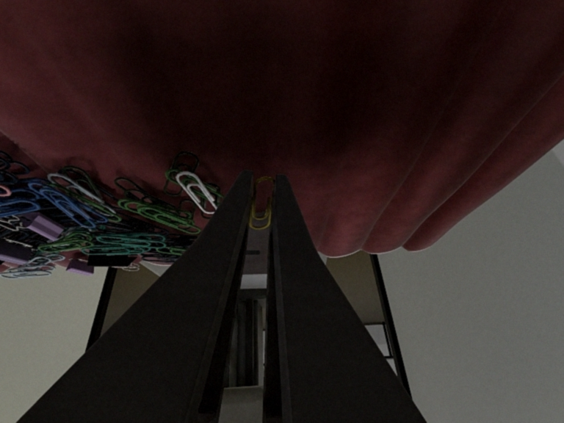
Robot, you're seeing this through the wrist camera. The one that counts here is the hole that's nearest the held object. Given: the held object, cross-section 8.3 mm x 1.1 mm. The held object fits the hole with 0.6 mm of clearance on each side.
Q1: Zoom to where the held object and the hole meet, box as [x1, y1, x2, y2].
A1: [200, 180, 320, 300]
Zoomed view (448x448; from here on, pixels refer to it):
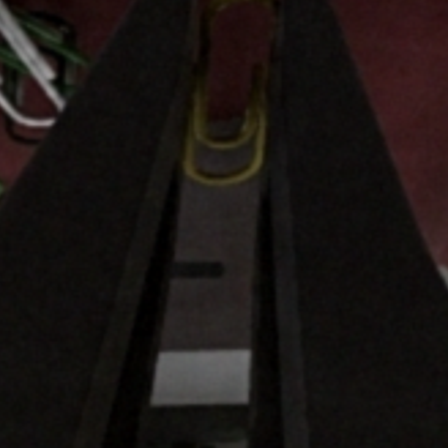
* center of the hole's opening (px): x=186, y=269
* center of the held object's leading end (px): x=221, y=181
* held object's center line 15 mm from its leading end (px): x=229, y=96
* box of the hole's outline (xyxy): [147, 261, 224, 278]
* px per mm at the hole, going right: 8.2
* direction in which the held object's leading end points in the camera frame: [-0.12, 0.57, 0.81]
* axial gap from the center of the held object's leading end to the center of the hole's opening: 23.7 mm
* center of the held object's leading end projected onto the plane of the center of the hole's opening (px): x=215, y=270

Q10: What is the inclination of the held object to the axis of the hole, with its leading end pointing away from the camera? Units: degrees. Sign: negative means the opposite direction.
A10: -4

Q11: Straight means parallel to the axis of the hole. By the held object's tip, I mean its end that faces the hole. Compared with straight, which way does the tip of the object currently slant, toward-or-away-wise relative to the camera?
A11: Toward the camera

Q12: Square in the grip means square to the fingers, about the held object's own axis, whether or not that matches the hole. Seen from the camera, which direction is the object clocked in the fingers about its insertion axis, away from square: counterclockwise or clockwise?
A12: counterclockwise

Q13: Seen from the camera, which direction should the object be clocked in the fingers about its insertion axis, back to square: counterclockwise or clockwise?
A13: clockwise

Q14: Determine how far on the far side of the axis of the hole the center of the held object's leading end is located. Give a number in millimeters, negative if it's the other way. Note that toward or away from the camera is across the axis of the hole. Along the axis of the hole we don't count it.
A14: 0.0

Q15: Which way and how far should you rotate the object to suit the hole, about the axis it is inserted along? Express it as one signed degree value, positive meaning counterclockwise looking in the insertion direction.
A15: -5°

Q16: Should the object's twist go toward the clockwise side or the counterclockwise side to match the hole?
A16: clockwise
